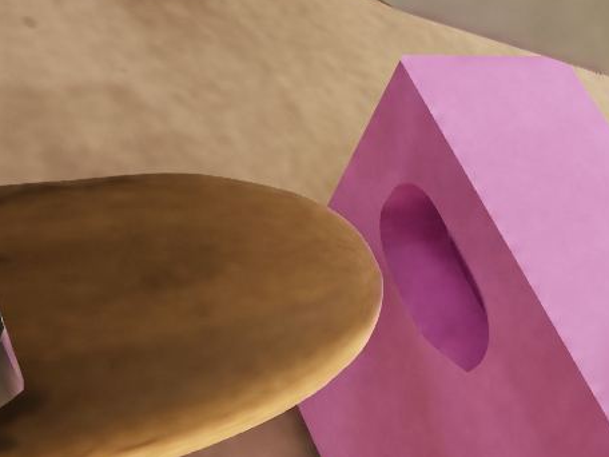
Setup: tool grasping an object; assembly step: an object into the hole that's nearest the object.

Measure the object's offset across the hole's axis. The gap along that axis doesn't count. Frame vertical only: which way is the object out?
Toward the top
